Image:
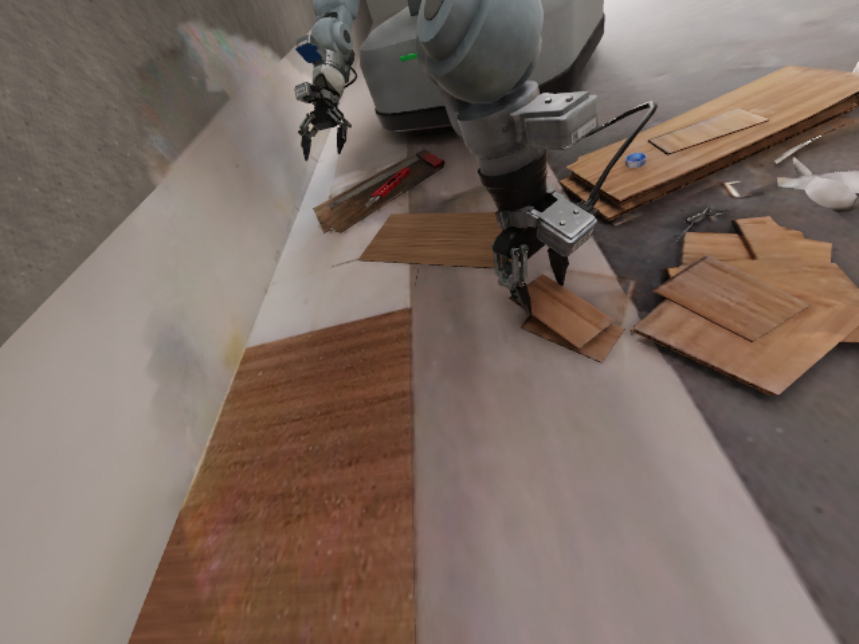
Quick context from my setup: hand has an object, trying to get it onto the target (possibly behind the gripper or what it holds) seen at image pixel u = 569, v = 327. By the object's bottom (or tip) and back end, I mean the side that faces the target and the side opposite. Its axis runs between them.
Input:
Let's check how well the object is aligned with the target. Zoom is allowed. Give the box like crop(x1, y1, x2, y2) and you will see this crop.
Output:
crop(430, 220, 670, 460)
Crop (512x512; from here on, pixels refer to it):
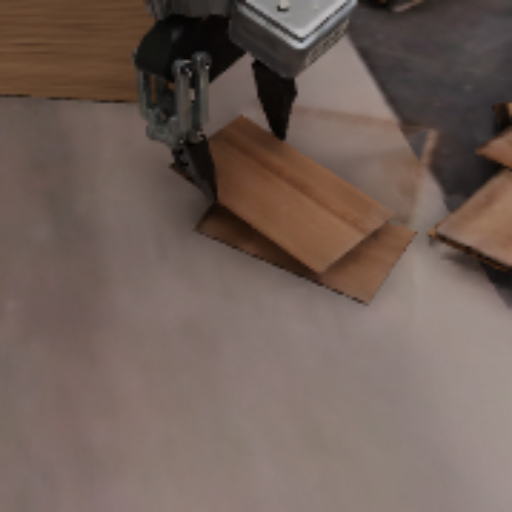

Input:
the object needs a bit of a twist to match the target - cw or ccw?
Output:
ccw

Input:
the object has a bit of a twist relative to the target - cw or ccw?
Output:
cw

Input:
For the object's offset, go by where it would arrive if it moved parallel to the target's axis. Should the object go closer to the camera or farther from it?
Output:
Closer

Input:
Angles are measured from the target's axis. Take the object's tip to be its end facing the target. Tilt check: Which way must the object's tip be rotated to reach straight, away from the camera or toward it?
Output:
The tip must be rotated 7° toward the camera.

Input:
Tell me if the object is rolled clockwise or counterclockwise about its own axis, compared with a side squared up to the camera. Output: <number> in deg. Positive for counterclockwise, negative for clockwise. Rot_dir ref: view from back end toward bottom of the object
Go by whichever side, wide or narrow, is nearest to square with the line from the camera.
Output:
-27

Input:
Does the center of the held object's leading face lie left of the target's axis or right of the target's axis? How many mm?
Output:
Left, 11.7 mm

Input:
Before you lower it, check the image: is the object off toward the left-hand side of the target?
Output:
Yes

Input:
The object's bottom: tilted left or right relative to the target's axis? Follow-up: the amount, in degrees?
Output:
Left, 9°

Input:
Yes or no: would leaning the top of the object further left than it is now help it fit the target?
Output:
yes
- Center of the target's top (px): [297, 230]
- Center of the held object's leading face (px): [276, 190]
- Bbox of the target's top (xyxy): [195, 177, 414, 302]
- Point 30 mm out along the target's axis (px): [297, 199]
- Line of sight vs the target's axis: 38°

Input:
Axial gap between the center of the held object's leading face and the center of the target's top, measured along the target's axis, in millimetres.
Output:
Hard to tell at this size: about 8 to 59 mm. A closer look would help.
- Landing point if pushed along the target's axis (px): [277, 208]
